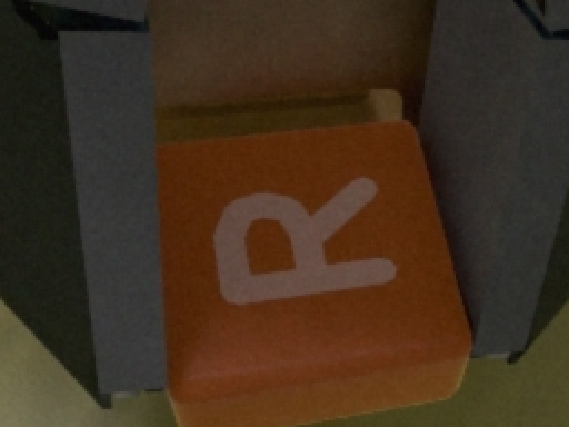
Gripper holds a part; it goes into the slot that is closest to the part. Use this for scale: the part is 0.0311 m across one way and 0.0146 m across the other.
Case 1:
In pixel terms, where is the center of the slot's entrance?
(275,149)
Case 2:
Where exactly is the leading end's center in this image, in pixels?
(283,162)
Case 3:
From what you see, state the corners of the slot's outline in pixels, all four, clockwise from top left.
(131,108), (403,86), (397,183), (150,209)
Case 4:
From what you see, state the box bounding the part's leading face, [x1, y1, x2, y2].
[138, 111, 414, 211]
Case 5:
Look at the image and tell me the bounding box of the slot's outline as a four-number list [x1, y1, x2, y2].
[131, 86, 403, 209]
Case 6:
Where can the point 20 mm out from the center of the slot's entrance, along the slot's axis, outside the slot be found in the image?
(301,258)
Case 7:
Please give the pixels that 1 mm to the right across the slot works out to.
8.0
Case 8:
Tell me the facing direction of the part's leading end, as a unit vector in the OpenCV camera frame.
[-0.24, -0.87, 0.44]
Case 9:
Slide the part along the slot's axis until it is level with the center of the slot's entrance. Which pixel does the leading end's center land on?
(274,127)
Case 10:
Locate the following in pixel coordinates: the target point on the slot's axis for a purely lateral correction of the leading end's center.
(283,183)
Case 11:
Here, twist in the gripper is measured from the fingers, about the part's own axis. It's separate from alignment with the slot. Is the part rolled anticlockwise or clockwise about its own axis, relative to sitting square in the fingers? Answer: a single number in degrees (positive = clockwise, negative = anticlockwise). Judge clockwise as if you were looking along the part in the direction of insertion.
-7
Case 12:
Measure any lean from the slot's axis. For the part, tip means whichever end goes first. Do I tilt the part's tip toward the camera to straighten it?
No.
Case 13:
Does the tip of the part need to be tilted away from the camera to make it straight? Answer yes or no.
yes
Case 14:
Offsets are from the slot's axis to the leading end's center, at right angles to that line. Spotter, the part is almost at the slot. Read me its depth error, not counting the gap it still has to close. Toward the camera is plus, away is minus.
+3.3 mm
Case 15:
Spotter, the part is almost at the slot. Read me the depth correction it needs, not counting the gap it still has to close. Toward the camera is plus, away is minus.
-3.3 mm
